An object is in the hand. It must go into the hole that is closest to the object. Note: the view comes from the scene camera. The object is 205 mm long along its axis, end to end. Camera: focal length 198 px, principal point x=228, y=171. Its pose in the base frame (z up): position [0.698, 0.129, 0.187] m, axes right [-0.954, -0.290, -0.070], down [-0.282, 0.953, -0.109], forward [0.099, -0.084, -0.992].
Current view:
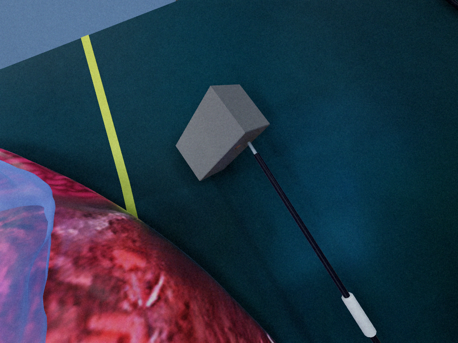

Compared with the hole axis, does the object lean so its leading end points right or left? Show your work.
Leading end at x=248, y=142
50 mm back along its center line: x=287, y=202
If it were straight, that would be at x=291, y=200
The difference has a component of 4.9 px left
At about 1.48 px/mm, that's 4.9 / 1.48 = 3.3 mm
Its rear end leans asin(3.3 / 50) = 4° that way, so its leading end points right
Answer: Right
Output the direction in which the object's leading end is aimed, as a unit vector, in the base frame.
[0.74, -0.67, 0.00]
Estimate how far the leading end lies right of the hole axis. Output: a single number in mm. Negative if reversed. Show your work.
Leading end at x=248, y=142, hole at x=237, y=147
Gap along the axis ≈ 1.7 mm
Pushed straight in, it lands at x=247, y=140
Its miss has a component of 11.7 px right
Scale that way ≈ 1.41 px/mm
Offset = 11.7 / 1.41 = 8.3 mm
Answer: 8.3
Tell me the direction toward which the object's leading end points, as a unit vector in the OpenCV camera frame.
[-0.52, -0.85, 0.13]
